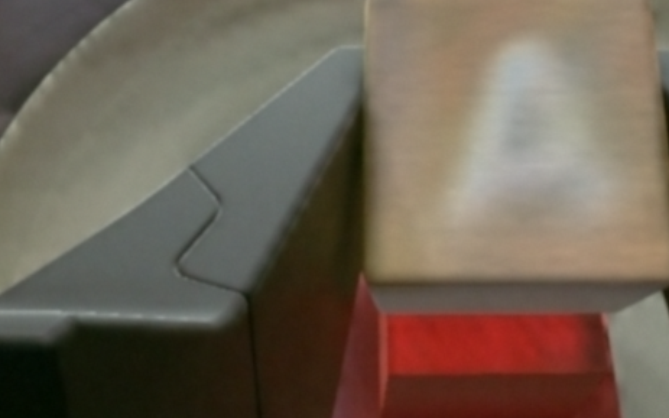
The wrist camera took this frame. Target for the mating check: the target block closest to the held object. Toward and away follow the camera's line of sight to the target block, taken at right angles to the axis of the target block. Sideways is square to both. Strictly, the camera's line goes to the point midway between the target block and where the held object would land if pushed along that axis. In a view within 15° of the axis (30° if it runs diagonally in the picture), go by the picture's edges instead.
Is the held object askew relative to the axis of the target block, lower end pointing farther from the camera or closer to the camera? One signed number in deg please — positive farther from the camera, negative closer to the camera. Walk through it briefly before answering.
If it were straight, the held object would be seen about 26° from end-on
It's seen about 13° from end-on
Its top leans 26 - 13 = 13° closer to the camera, so its lower end points farther from the camera
=> 13
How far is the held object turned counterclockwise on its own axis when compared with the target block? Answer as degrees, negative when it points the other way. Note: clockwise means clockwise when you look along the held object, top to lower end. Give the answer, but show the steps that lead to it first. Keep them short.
Across its lower end, its midline runs from (376, 190) to (612, 188)
Matched to the target block, that would run from (376, 193) to (612, 186)
So it's rolled about 1° clockwise
=> -1
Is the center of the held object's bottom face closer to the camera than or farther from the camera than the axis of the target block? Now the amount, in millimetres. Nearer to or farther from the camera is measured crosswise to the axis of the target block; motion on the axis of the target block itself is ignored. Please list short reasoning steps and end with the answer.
Lower end at (494, 189), target block at (490, 262)
Gap along the axis ≈ 22.1 mm
Pushed straight on, it lands at (472, 255)
Its miss has a component of 0.3 px farther from the camera
Scale that way ≈ 6.73 px/mm
Offset = 0.3 / 6.73 = 0.0 mm
=> 0.0 mm
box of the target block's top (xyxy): [382, 165, 612, 375]
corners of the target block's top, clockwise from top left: (382, 165), (579, 165), (612, 373), (386, 375)
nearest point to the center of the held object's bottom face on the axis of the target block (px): (515, 198)
